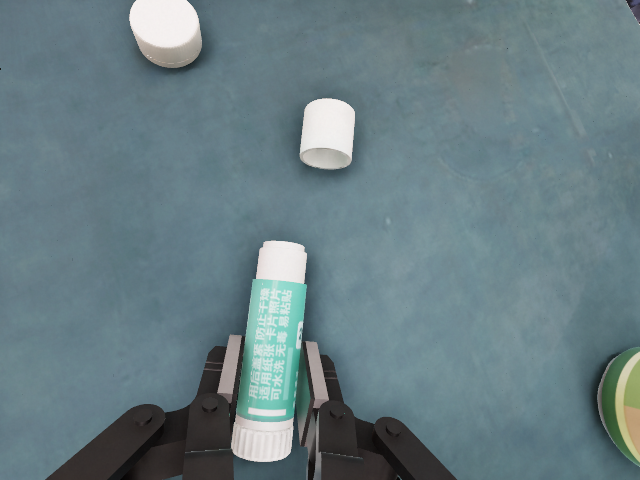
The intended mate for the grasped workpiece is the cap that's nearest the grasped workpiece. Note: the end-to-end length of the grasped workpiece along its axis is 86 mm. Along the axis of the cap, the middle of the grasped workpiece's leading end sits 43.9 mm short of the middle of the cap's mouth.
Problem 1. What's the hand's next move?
Shift the grasped workpiece 15 mm right and 1 mm farther from the camera. Then guide it straight in.
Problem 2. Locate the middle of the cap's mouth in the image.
(325, 159)
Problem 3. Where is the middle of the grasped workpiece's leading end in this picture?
(284, 244)
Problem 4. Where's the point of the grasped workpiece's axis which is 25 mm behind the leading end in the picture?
(277, 300)
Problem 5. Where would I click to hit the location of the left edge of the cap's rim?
(302, 156)
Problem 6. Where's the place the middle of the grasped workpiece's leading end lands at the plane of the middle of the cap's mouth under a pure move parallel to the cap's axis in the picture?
(294, 154)
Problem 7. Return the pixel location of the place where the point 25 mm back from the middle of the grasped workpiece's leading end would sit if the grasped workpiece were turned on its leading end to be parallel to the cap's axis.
(277, 300)
